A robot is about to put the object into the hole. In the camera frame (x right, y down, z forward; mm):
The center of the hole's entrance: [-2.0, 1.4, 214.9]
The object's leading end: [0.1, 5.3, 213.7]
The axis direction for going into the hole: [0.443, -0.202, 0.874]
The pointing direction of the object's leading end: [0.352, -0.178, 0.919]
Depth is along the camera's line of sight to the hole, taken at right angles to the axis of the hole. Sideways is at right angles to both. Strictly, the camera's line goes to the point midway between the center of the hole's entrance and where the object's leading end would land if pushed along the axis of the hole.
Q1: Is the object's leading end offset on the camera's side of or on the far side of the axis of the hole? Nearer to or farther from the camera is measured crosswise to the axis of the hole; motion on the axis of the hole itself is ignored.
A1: camera's side
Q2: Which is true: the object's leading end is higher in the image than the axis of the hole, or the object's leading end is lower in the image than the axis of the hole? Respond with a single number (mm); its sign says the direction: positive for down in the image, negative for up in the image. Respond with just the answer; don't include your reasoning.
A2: 4.4
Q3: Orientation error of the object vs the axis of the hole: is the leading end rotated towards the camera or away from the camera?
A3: away
